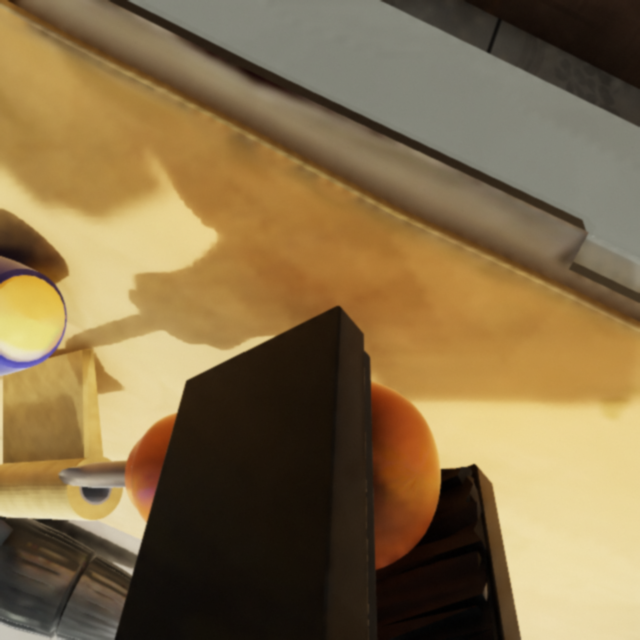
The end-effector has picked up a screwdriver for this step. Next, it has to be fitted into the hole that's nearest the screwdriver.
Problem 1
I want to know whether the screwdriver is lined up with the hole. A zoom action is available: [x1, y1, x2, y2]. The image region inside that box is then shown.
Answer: [0, 380, 180, 560]
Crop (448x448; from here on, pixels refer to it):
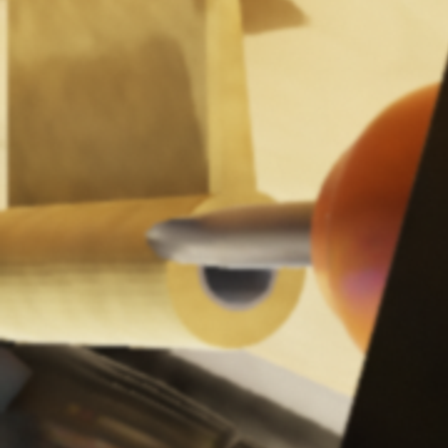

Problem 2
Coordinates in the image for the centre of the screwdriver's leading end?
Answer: (149, 237)

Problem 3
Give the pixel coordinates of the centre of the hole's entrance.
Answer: (238, 268)

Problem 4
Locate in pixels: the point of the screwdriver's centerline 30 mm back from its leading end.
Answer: (328, 235)

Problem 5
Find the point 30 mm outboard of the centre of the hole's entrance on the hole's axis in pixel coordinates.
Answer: (421, 265)

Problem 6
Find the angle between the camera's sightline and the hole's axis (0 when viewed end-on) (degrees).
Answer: 30.9 degrees

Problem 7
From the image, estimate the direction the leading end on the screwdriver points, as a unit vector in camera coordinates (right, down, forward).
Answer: [-0.74, 0.14, 0.65]

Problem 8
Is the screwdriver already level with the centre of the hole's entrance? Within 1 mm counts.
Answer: yes

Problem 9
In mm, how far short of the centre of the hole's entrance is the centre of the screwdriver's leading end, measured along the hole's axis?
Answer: 0.3 mm

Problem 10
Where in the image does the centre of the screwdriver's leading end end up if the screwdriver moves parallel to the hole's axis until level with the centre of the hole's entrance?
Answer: (148, 237)

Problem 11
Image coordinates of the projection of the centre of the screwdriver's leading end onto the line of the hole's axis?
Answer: (240, 268)

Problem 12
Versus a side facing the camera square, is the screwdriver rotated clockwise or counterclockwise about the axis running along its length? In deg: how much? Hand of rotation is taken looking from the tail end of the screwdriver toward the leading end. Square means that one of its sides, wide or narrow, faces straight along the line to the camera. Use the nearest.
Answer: counterclockwise, 7.6 degrees

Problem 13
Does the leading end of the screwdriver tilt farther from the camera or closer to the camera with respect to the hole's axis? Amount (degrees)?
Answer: closer, 0.1 degrees

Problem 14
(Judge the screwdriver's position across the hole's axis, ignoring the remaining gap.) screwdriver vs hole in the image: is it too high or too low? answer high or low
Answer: high

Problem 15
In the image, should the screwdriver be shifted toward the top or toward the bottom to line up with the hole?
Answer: Toward the bottom

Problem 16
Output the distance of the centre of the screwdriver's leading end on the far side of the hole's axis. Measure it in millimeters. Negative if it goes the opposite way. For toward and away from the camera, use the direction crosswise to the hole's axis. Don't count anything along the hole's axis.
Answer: -9.8

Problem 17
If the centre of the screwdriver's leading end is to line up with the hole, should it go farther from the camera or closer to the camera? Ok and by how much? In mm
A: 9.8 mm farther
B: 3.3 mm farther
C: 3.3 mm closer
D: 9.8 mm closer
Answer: A
